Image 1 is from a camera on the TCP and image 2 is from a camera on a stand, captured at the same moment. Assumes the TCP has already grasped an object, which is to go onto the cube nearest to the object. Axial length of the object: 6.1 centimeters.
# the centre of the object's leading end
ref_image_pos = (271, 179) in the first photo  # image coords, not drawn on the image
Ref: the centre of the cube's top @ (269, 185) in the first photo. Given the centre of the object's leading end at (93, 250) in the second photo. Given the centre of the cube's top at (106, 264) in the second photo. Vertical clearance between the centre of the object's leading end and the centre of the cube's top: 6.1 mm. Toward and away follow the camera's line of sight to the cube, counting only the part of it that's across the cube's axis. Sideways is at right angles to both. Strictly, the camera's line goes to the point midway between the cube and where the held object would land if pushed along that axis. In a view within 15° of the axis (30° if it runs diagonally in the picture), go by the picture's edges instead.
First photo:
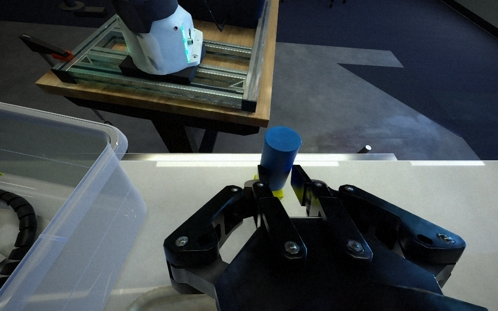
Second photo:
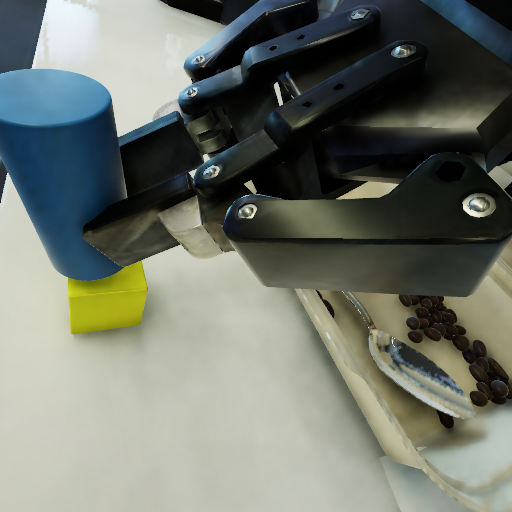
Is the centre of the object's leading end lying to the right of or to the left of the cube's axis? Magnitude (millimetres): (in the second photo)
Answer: Left, 4.7 mm

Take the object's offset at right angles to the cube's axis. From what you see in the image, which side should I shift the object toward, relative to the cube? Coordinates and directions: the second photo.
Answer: The right

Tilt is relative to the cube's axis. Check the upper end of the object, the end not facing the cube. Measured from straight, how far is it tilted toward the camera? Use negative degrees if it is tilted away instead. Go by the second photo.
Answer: 1.7°

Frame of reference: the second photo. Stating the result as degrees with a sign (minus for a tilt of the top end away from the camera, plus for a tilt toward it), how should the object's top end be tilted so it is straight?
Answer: -1.7°

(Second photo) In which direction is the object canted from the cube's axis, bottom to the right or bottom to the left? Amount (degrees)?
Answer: Right, 10.0°

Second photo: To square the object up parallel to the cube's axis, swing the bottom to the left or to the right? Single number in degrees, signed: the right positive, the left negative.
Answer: -10.0

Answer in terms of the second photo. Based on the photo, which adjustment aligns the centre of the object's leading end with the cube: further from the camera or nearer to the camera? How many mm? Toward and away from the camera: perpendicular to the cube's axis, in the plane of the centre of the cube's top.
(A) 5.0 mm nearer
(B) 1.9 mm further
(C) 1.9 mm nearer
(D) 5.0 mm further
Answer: C

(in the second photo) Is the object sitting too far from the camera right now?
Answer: Yes
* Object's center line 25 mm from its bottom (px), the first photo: (275, 164)
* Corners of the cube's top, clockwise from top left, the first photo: (254, 174), (278, 172), (284, 196), (258, 199)
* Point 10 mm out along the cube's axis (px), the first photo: (270, 181)
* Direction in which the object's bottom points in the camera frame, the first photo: [-0.07, 0.65, 0.76]
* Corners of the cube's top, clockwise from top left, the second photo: (64, 240), (137, 238), (149, 288), (67, 296)
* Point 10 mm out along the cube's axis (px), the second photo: (107, 247)
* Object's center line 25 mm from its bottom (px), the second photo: (79, 200)
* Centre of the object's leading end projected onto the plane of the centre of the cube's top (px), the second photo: (93, 260)
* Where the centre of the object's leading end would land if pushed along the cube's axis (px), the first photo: (270, 181)
